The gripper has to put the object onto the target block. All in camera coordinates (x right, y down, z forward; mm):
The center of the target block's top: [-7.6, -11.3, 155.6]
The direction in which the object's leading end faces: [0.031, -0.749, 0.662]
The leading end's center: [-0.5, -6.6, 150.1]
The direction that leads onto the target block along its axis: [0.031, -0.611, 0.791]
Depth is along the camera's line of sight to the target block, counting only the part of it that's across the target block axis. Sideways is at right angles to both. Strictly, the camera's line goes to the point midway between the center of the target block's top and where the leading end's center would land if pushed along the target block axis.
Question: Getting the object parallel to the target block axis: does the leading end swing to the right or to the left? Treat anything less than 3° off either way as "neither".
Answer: neither

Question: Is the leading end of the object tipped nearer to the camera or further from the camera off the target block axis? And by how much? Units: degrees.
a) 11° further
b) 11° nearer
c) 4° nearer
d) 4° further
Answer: b

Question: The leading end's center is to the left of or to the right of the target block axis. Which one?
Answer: right
